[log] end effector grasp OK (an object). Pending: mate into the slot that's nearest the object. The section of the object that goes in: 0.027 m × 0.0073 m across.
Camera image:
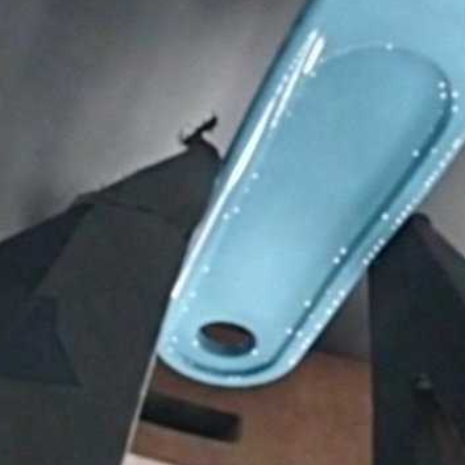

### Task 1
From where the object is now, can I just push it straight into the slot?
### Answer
No. Tilt the object's rear end 3.6 deg to the left and 2.8 deg nearer to the camera, pivoting on its leading end. Then push it straight in.
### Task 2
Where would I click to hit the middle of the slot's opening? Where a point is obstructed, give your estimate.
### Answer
(176, 414)
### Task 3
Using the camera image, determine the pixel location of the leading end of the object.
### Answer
(202, 367)
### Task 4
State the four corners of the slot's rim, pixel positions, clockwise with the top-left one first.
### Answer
(119, 381), (239, 414), (235, 445), (111, 411)
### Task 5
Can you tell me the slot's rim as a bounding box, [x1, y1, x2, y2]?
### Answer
[111, 381, 239, 445]
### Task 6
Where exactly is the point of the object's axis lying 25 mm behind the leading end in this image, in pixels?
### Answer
(249, 297)
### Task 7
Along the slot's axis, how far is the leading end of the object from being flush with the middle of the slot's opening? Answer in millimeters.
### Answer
24 mm
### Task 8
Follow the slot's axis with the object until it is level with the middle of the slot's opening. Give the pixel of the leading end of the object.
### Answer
(176, 415)
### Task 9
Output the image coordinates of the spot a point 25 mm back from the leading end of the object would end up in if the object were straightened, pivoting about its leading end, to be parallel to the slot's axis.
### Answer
(238, 298)
